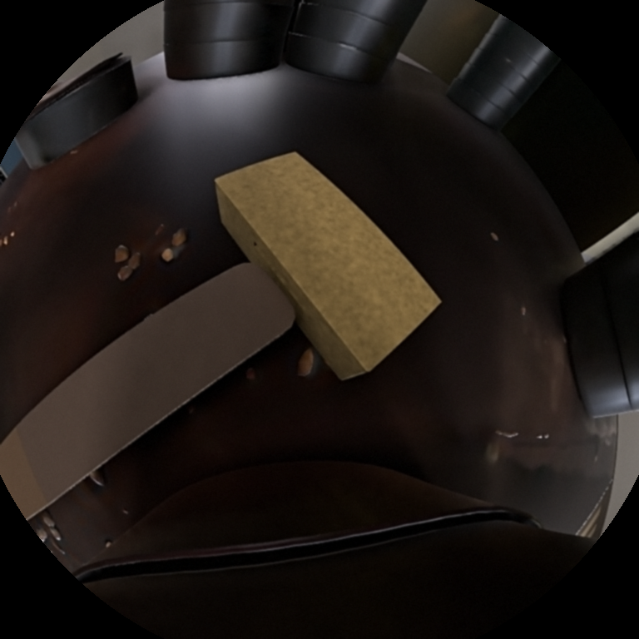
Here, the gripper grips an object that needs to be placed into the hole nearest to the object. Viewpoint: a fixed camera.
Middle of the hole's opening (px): (278, 274)
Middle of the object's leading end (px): (277, 286)
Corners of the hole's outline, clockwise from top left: (254, 240), (306, 308), (304, 311), (254, 246)
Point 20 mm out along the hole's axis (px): (225, 306)
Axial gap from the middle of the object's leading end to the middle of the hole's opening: 2 mm
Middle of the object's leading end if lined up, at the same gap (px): (272, 278)
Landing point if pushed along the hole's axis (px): (283, 282)
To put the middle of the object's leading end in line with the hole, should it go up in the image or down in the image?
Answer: Up
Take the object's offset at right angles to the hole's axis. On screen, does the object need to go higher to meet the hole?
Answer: Yes
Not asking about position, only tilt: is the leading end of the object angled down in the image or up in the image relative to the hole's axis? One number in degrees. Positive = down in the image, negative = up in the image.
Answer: +1
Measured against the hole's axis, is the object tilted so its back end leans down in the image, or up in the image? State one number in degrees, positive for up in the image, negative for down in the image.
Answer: +1
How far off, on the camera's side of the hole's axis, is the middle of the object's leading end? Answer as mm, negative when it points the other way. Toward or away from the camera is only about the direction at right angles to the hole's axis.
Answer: +1
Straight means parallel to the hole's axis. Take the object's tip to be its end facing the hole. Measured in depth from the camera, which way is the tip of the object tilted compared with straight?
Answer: Away from the camera
